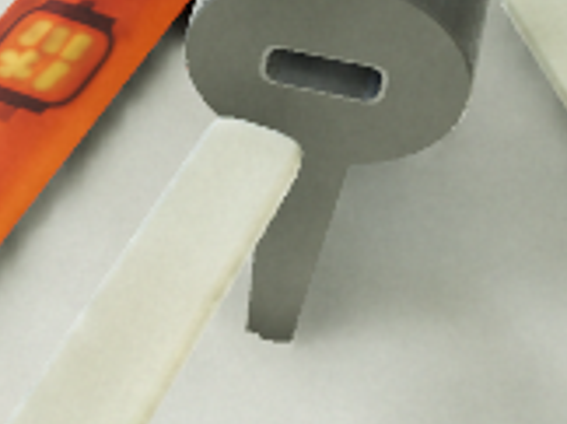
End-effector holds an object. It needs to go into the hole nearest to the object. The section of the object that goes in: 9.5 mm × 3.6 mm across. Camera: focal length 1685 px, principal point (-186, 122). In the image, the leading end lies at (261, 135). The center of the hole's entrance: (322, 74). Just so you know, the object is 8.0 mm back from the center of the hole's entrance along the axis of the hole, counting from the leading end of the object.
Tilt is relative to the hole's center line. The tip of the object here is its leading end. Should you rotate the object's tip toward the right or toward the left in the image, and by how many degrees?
Toward the left, 11°
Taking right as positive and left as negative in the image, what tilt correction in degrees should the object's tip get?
-11°
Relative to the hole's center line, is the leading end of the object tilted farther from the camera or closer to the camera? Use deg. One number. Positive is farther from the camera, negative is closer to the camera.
11
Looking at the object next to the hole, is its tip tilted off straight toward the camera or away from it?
Its tip is tilted off away from the camera.
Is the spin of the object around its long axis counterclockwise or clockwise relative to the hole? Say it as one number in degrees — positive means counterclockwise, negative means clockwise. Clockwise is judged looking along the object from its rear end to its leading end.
1
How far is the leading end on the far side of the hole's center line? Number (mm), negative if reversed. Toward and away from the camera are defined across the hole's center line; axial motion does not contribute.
1.5
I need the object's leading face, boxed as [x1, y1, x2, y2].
[215, 106, 309, 164]
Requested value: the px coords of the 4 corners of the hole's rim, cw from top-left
(269, 45), (384, 69), (376, 103), (263, 79)
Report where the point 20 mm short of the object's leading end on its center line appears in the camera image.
(180, 262)
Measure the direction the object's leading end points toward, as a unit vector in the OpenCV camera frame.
[0.53, -0.56, 0.64]
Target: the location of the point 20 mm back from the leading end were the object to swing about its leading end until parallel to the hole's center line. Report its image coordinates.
(216, 302)
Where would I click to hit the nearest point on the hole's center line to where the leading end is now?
(307, 136)
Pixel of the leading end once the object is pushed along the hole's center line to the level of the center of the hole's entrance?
(278, 74)
